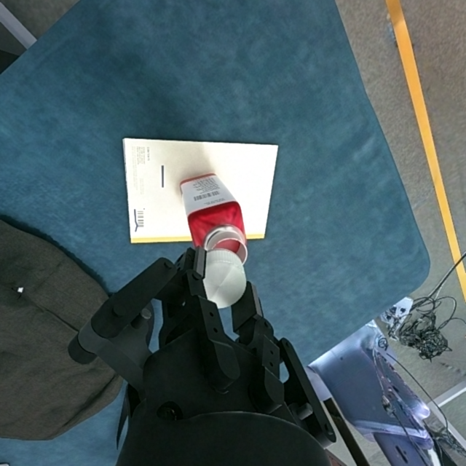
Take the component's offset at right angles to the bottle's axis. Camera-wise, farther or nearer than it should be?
Nearer

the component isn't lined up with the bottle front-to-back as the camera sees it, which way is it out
forward, toward the camera

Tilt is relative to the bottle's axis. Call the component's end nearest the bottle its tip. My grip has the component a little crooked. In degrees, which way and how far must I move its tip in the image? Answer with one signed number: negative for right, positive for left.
4°

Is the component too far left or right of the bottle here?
left

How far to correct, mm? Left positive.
-13 mm

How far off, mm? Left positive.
13 mm

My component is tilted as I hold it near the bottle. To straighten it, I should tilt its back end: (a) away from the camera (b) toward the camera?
a

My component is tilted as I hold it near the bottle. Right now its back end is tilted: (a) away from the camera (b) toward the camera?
b

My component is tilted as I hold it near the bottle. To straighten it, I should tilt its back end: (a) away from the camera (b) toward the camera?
a
